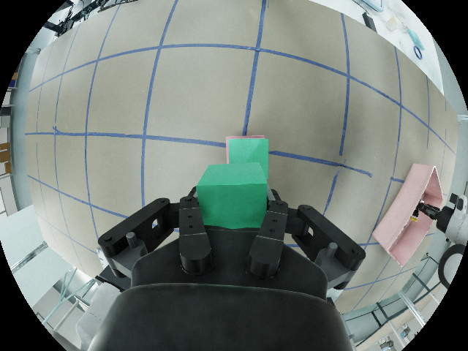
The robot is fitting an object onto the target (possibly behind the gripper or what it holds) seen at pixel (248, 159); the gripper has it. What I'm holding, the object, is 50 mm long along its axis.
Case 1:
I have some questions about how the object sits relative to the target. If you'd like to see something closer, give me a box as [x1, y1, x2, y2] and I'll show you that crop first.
[170, 120, 280, 230]
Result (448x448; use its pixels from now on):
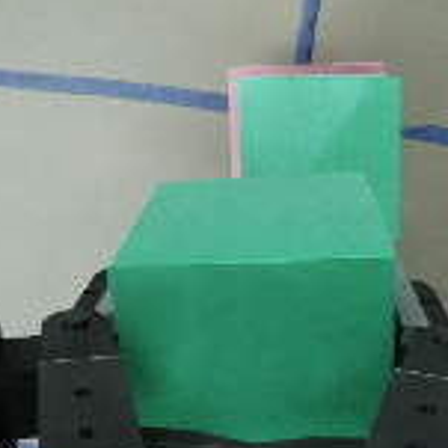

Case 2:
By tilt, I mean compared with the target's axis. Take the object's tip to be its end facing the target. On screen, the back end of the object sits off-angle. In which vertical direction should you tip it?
Up

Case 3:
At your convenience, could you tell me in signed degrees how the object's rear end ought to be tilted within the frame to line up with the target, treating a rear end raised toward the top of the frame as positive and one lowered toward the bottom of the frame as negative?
+7°

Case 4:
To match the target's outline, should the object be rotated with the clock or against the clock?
with

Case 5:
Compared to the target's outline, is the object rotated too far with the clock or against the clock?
against

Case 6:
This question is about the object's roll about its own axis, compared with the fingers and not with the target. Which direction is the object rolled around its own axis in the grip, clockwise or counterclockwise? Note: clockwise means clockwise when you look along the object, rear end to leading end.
counterclockwise

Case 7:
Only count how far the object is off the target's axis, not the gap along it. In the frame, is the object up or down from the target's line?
It's down from the line in the frame.

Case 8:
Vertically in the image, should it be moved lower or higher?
Higher
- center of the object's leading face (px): (265, 267)
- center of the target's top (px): (321, 161)
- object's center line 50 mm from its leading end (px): (258, 380)
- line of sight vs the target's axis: 8 degrees

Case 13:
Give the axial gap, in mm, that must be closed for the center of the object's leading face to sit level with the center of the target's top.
Unclear from nearly end-on: roughly 28 to 49 mm. A look from the side would settle it.
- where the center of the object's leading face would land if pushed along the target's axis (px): (269, 230)
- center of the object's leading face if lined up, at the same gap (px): (330, 183)
